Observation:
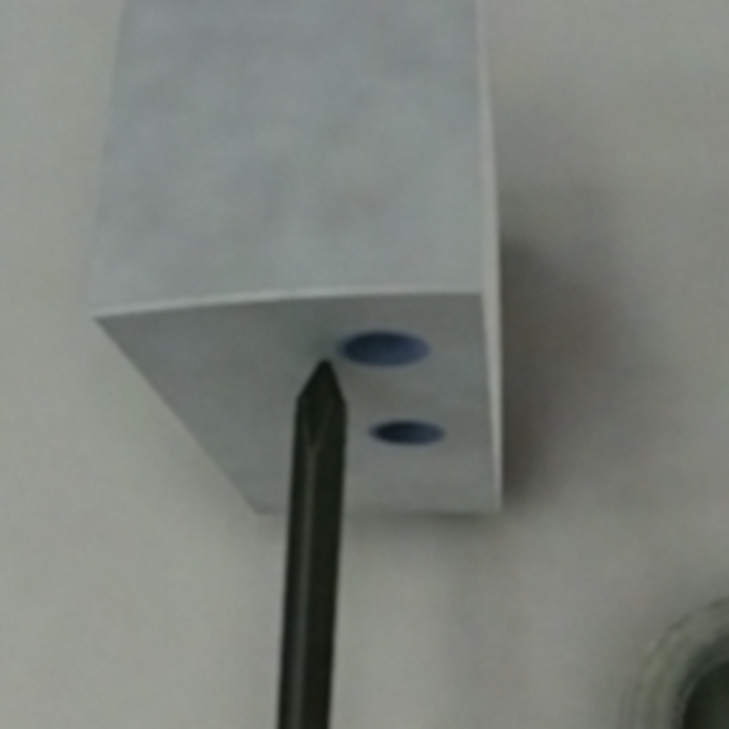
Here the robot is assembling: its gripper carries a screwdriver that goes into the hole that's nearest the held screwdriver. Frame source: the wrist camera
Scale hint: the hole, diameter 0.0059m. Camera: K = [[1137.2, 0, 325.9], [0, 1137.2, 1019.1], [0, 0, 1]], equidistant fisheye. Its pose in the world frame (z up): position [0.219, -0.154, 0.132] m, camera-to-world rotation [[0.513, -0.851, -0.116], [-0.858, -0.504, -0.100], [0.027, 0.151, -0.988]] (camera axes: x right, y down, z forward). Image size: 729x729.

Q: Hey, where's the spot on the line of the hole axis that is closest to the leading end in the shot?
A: (382, 351)

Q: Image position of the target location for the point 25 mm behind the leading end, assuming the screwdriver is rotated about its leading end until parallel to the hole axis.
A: (316, 660)

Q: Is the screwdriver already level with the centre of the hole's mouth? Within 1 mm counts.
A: Yes

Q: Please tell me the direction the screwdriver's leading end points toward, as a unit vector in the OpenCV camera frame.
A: [0.06, -0.96, -0.29]

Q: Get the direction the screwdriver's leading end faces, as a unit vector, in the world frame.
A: [0.88, 0.46, 0.14]

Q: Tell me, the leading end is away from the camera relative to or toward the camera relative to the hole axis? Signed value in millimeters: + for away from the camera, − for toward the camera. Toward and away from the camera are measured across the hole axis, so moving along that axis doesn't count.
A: 2.1

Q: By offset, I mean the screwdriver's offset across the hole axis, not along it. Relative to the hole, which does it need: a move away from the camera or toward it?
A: toward

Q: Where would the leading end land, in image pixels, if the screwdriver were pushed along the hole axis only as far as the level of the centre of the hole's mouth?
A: (324, 358)

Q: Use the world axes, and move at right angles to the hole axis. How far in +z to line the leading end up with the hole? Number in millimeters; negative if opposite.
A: 2.3

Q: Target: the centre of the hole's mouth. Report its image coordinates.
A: (382, 349)

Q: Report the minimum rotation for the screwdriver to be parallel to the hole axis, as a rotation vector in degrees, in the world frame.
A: [-4, 7, 2]

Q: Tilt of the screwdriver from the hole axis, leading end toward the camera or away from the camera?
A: Toward

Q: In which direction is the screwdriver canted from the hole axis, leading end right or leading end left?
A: Right

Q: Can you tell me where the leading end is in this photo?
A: (324, 360)

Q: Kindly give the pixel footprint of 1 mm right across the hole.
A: 13.0

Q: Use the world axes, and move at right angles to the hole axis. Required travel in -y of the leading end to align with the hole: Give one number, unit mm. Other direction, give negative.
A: 3.8

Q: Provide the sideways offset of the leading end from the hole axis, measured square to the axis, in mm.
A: 4.9 mm
